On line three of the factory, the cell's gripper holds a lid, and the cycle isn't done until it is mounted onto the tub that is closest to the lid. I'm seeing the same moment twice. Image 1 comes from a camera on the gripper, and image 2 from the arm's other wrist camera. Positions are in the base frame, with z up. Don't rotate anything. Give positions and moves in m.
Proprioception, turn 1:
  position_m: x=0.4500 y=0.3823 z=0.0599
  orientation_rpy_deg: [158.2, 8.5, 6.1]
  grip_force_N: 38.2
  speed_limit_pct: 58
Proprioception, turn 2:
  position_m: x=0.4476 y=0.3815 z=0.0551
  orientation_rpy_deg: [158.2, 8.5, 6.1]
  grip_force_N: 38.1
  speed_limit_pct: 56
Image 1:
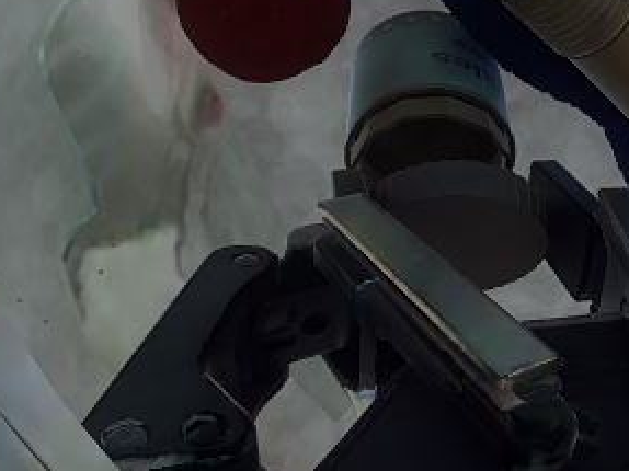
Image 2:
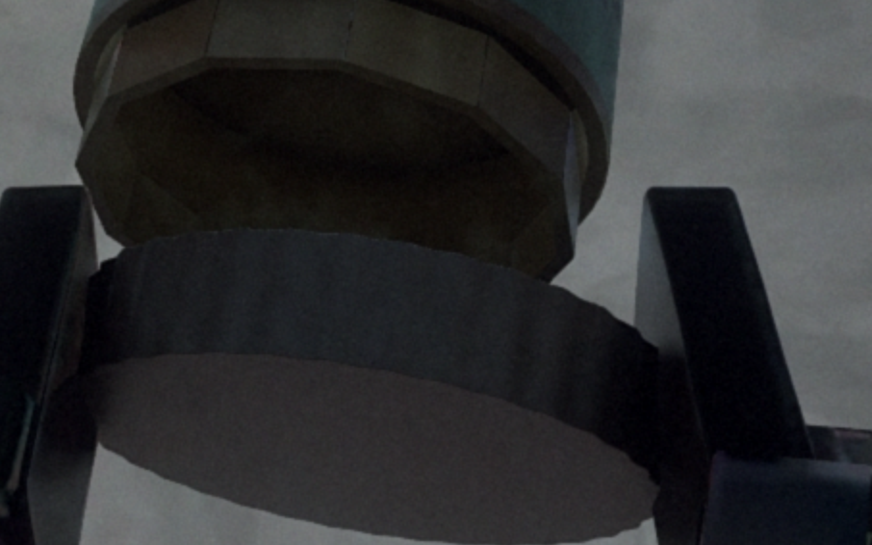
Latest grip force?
38.1 N

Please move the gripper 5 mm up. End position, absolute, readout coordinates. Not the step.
x=0.4476 y=0.3815 z=0.0601

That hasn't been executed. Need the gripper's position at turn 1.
x=0.4500 y=0.3823 z=0.0599
